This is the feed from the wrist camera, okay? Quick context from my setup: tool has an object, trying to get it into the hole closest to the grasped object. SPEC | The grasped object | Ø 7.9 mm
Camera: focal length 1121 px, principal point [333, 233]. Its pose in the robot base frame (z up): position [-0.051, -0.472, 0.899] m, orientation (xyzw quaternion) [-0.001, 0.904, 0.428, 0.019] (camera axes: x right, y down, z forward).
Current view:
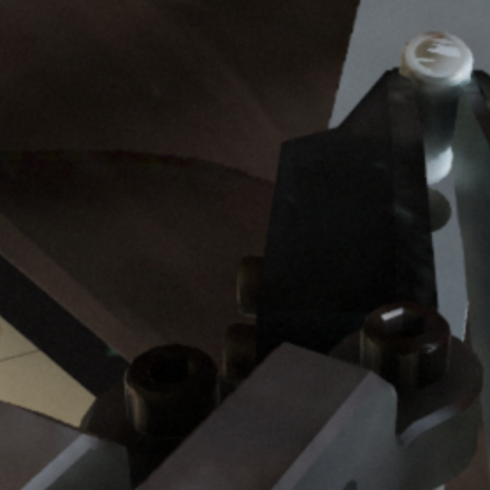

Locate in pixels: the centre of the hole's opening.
[419, 209]

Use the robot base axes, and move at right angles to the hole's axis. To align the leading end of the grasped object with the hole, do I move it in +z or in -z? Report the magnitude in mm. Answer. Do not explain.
9.7 mm -z

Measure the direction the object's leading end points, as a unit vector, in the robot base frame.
[0.03, 1.00, -0.07]

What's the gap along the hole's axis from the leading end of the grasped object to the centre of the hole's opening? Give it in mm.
19.7 mm

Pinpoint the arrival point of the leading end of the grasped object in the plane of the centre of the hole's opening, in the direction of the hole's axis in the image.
[412, 263]

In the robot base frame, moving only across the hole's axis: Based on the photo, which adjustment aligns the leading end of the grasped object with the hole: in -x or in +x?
-x

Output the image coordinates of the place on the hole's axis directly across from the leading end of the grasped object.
[431, 110]

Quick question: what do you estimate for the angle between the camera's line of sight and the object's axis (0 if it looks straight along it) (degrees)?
39

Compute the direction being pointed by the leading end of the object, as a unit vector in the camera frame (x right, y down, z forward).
[-0.01, 0.58, 0.82]

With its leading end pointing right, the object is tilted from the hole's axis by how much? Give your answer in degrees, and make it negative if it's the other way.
0

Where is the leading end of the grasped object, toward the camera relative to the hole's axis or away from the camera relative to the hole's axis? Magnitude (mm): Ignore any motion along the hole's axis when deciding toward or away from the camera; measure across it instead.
9.8 mm toward

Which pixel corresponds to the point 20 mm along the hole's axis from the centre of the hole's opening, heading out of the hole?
[431, 108]

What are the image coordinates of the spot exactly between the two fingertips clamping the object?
[428, 86]

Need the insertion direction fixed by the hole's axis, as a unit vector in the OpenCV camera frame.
[-0.02, 0.63, 0.77]

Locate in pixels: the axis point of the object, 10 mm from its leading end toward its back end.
[430, 111]

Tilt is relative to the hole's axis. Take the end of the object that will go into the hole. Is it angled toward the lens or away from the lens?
Away from the lens

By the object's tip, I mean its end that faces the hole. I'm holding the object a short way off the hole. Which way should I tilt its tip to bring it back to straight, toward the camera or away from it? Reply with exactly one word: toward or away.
toward

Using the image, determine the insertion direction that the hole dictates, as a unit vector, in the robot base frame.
[0.03, 1.00, 0.00]
